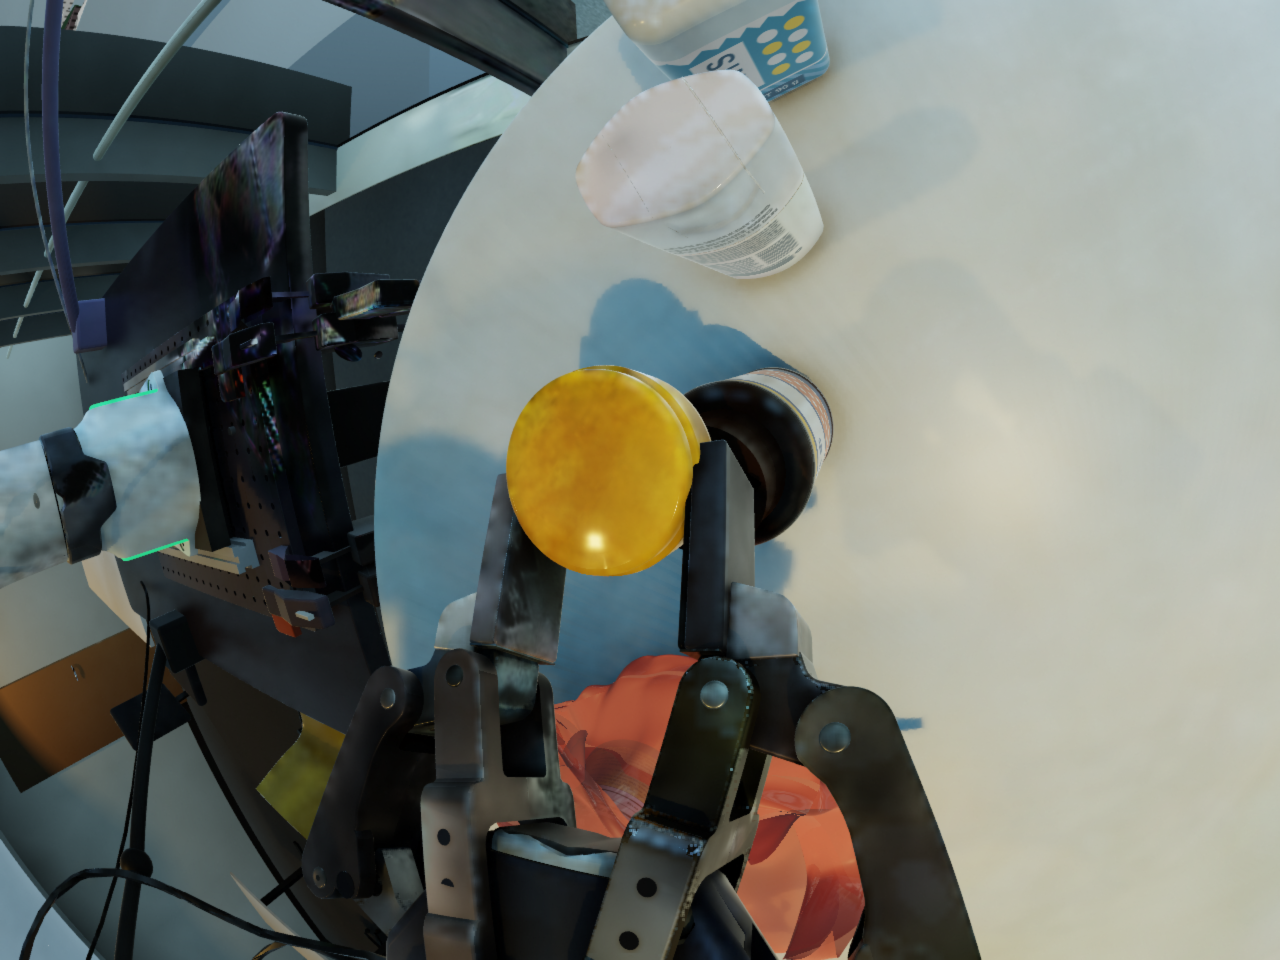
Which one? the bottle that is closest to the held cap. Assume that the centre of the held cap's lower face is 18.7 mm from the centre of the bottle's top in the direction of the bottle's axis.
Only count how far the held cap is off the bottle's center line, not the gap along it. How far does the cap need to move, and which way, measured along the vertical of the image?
9 mm toward the bottom

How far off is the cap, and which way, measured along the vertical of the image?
9 mm toward the top

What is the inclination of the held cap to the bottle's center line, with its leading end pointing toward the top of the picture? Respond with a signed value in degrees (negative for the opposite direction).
-8

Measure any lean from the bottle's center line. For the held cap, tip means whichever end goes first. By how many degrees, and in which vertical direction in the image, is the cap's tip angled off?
8° down

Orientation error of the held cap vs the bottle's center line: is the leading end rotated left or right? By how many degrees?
Right, 2°

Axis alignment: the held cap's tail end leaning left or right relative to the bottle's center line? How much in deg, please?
Left, 2°
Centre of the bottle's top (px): (700, 492)
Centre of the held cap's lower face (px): (623, 468)
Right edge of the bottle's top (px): (767, 499)
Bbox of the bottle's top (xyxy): [637, 424, 767, 555]
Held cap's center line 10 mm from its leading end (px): (599, 472)
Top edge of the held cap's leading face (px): (628, 371)
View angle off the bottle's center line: 23°
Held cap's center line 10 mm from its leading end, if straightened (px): (601, 479)
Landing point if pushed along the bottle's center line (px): (655, 451)
